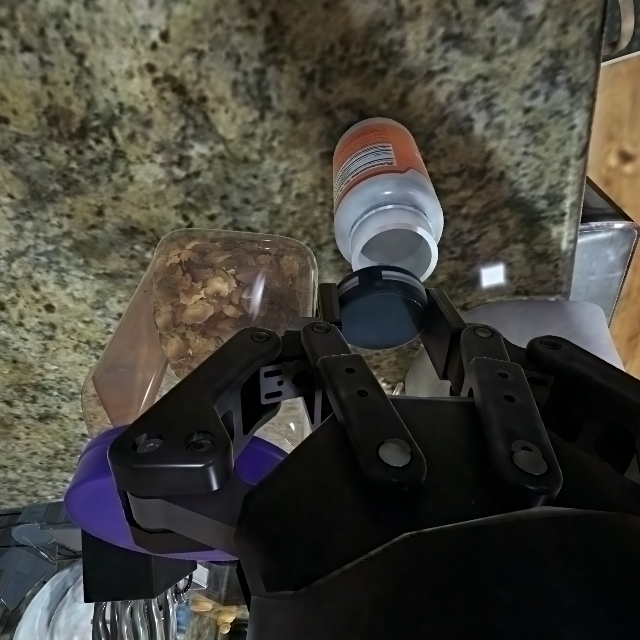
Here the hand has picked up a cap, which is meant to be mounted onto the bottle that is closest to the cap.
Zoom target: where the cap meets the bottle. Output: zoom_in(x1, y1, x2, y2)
zoom_in(250, 190, 440, 380)
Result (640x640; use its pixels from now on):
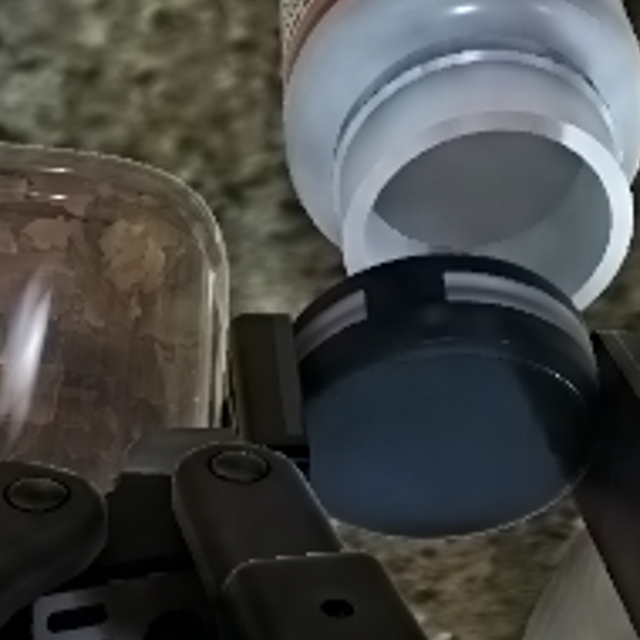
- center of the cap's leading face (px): (431, 365)
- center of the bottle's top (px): (486, 237)
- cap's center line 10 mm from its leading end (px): (438, 426)
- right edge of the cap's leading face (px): (589, 340)
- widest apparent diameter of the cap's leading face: 314 px
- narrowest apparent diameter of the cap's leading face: 207 px
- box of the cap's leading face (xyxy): [276, 250, 588, 461]
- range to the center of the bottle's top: 17.8 cm
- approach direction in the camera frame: [0.01, -0.69, 0.72]
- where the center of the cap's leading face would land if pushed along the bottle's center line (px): (423, 305)
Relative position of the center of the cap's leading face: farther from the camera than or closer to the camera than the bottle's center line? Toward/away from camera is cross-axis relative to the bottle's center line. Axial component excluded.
farther
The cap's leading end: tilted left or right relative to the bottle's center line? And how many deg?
1 deg right
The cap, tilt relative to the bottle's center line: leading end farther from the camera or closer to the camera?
closer
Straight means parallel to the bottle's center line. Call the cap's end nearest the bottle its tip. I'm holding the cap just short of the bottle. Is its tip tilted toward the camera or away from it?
Toward the camera.
